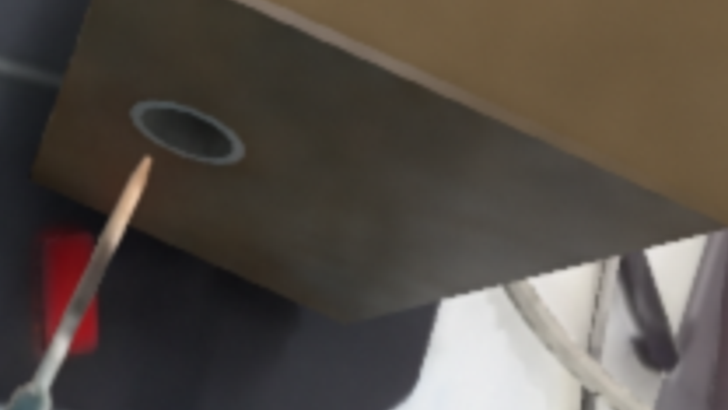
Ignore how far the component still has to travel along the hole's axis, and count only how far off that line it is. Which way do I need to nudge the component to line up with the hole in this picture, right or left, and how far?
Right, 2.3 mm

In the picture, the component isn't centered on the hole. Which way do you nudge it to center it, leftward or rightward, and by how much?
Rightward, 2.3 mm

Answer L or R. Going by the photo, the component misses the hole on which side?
L

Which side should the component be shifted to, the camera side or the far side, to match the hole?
The far side, 4.0 mm.

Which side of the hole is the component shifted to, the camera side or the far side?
The camera side, 4.0 mm.

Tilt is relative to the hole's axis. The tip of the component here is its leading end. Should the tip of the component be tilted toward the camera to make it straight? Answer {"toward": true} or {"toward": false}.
{"toward": false}
